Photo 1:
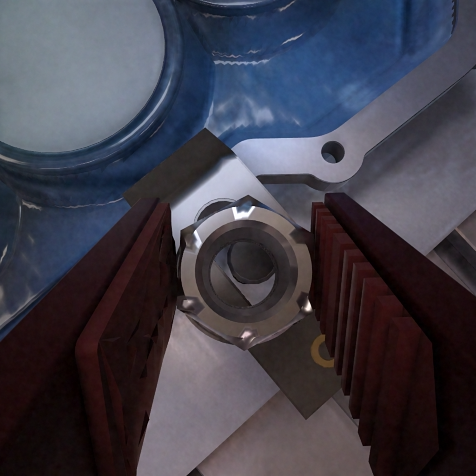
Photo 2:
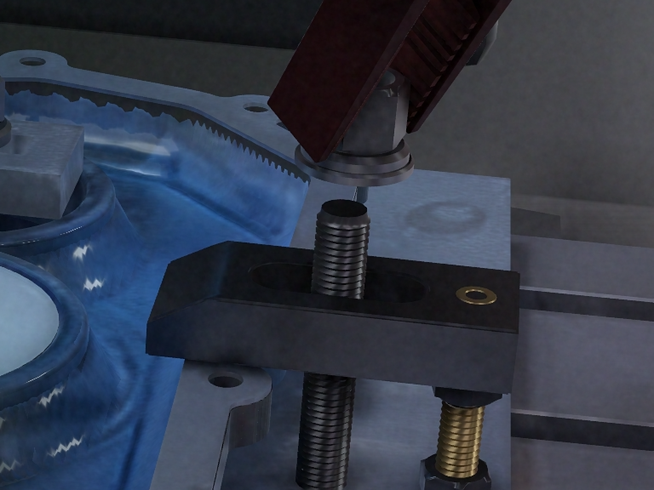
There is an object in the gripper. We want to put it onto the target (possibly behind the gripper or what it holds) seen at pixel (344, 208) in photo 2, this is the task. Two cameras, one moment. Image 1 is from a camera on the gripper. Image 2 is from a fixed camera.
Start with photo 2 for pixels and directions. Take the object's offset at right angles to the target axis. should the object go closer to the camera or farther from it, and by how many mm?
farther from the camera, 5.7 mm

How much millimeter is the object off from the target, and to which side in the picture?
1.5 mm to the right

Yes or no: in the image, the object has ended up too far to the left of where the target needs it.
No
